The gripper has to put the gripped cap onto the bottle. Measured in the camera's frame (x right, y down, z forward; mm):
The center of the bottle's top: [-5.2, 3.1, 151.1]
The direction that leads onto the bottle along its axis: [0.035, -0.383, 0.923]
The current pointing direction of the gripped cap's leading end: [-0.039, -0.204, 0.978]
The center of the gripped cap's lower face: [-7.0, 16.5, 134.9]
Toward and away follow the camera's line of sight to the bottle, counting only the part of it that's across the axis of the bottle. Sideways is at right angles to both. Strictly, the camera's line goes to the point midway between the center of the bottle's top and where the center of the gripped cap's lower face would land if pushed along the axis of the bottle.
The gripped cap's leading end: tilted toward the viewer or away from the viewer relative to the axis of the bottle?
Away
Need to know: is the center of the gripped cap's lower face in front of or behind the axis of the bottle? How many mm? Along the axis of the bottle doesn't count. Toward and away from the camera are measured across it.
6 mm behind
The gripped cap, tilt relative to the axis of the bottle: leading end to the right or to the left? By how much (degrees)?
2.4° left
